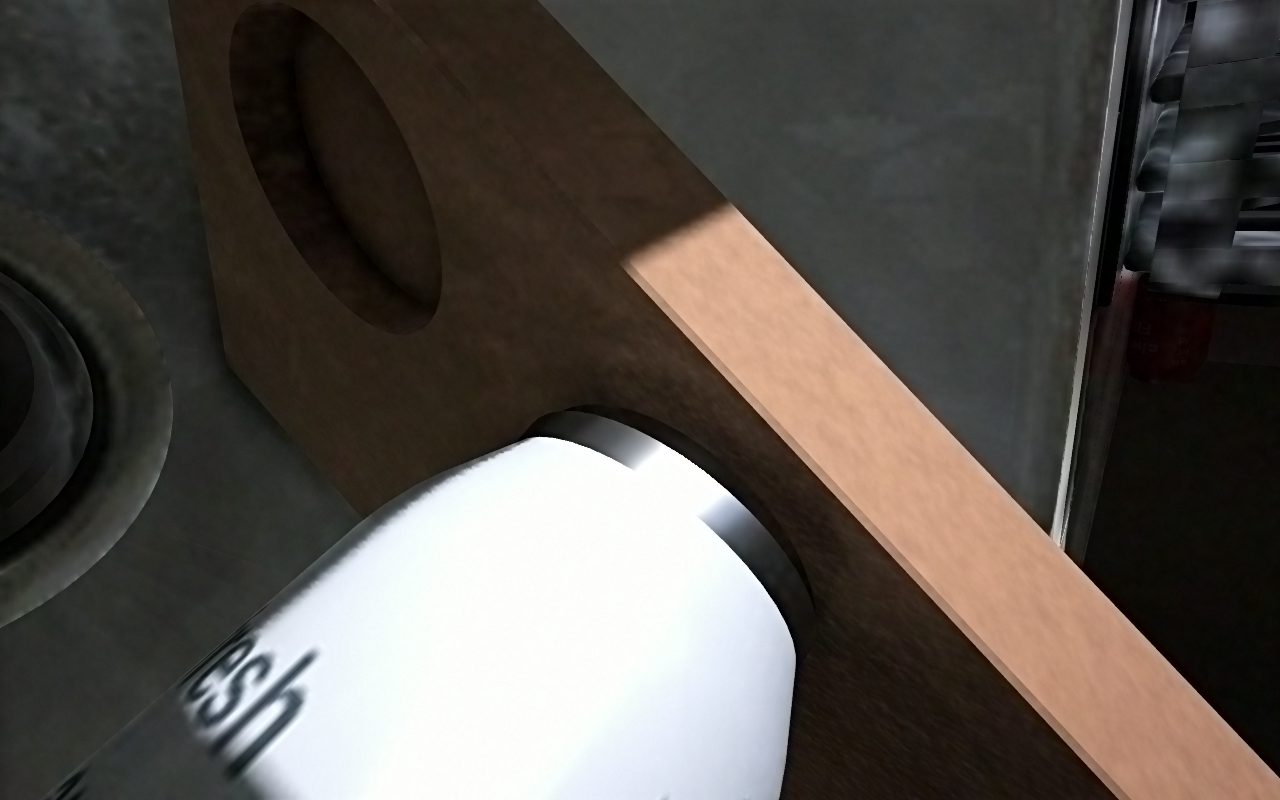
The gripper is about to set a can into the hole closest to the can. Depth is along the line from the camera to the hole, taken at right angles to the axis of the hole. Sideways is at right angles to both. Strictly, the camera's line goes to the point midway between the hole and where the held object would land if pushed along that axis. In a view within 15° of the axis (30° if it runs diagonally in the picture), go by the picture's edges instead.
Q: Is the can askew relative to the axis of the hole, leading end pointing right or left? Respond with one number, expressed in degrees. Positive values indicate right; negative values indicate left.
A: -4
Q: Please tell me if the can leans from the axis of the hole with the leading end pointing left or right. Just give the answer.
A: Left
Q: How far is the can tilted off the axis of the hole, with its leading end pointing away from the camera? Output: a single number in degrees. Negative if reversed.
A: -7
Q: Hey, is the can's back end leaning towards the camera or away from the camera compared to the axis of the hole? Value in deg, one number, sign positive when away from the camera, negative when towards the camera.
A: 7
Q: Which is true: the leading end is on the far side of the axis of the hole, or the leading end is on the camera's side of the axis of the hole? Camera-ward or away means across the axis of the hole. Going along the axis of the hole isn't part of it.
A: Camera's side
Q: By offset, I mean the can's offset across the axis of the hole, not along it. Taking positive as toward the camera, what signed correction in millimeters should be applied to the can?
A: -11 mm
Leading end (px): (653, 545)
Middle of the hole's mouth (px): (656, 548)
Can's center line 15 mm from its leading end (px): (575, 646)
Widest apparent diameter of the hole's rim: 347 px
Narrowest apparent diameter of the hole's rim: 180 px
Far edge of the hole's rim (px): (608, 601)
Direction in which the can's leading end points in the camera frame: [0.58, -0.61, 0.54]
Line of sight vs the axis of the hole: 59 deg
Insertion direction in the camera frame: [0.59, -0.50, 0.63]
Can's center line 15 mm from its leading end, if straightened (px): (572, 636)
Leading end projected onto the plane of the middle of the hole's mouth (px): (683, 512)
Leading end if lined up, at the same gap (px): (628, 580)
